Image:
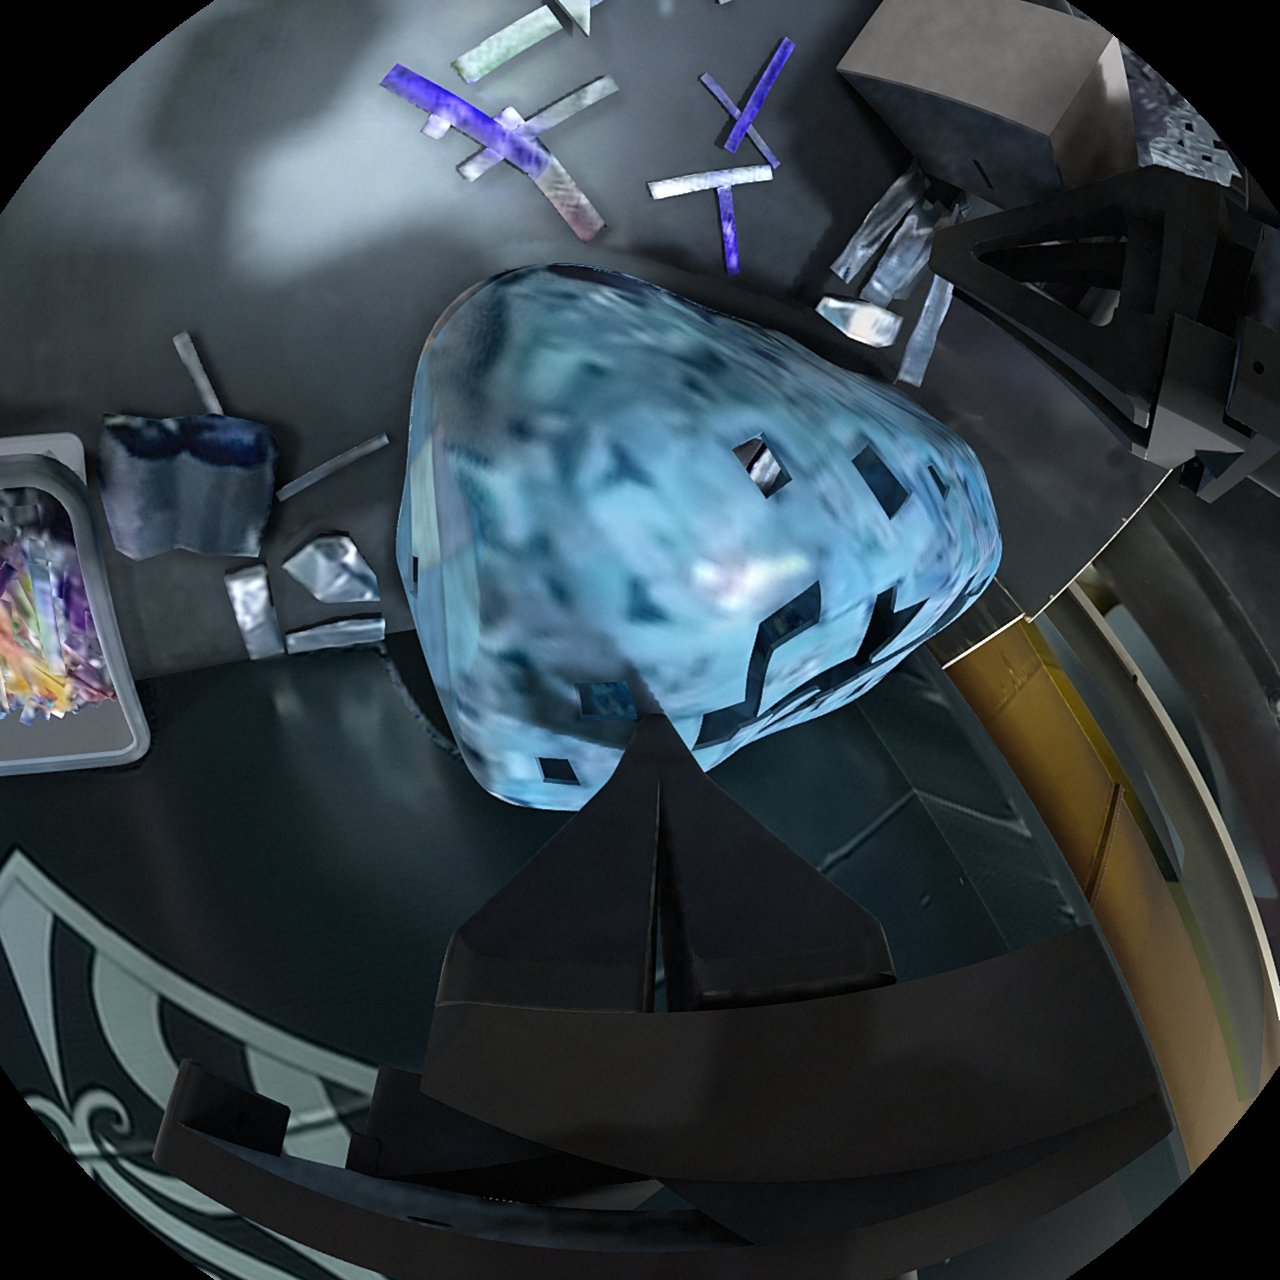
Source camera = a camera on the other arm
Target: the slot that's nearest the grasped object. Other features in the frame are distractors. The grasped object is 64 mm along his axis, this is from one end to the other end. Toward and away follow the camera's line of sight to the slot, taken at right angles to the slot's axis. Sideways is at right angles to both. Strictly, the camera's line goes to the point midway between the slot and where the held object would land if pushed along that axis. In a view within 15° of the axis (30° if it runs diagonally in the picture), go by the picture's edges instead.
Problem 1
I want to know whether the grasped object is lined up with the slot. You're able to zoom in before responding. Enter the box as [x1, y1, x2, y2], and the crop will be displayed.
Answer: [790, 60, 1110, 380]
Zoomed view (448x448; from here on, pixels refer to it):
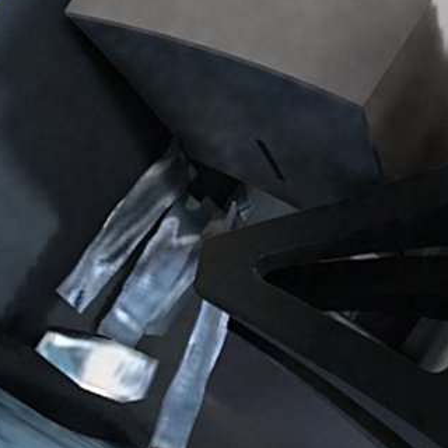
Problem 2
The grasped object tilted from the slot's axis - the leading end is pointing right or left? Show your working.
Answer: Leading end at (244, 219)
50 mm back along its center line: (184, 402)
If it were straight, that would be at (135, 377)
The difference has a component of 52.7 px right
At about 4.45 px/mm, that's 52.7 / 4.45 = 11.8 mm
Its rear end leans asin(11.8 / 50) = 14° that way, so its leading end points left
=> Left
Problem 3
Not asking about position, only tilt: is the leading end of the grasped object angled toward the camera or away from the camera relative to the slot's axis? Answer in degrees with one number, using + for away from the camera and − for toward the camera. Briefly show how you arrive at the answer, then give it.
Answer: If it were straight, the grasped object would be seen about 74° from end-on
It's seen about 65° from end-on
Its rear end leans 74 - 65 = 9° toward the camera, so its leading end points away from the camera
=> 9
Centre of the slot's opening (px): (271, 160)
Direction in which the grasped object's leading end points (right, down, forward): [0.27, -0.82, -0.51]
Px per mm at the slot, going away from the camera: 1.3
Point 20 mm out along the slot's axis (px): (231, 220)
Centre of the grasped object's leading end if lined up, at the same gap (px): (236, 213)
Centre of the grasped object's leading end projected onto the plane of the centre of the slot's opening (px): (280, 167)
